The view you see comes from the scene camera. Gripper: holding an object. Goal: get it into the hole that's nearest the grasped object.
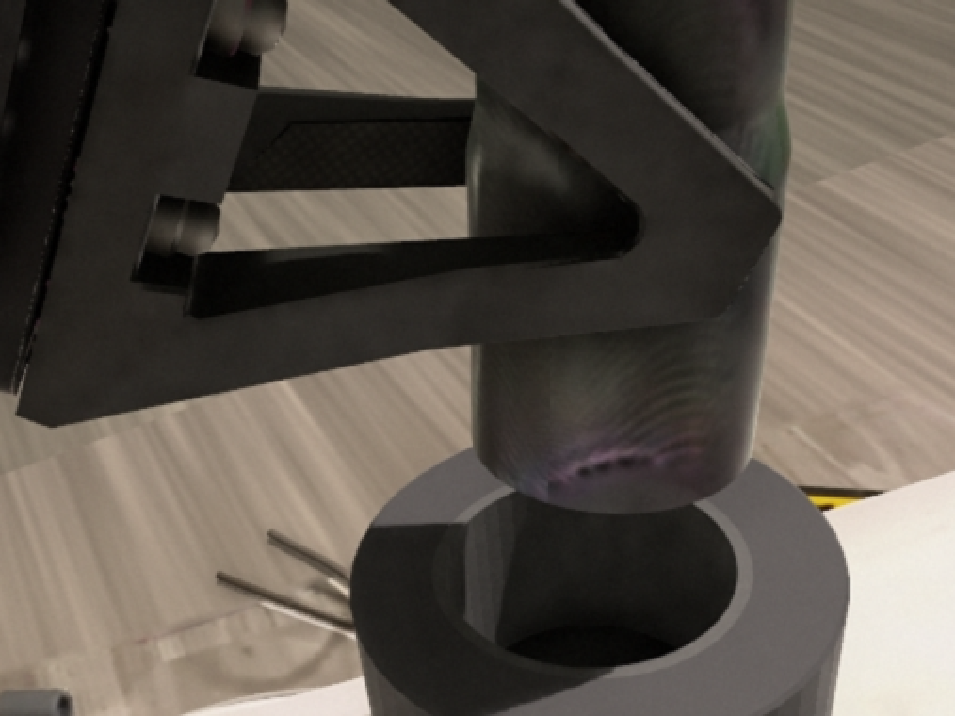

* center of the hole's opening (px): [587, 565]
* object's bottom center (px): [608, 435]
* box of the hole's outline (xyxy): [445, 477, 737, 667]
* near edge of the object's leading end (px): [612, 517]
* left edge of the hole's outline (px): [445, 567]
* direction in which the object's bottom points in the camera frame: [0.12, 0.79, 0.61]
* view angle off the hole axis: 47°
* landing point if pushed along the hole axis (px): [610, 565]
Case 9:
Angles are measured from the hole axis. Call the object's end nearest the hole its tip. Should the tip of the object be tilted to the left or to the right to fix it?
The tip should be tilted to the right.
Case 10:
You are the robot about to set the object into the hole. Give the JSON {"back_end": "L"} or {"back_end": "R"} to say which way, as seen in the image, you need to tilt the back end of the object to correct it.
{"back_end": "L"}
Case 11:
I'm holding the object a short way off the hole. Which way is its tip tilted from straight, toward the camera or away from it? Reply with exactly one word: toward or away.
toward
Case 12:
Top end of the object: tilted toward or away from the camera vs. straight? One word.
away
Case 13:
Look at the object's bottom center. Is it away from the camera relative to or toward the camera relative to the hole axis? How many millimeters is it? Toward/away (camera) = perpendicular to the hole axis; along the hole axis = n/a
0.1 mm toward
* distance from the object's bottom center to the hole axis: 3.5 mm
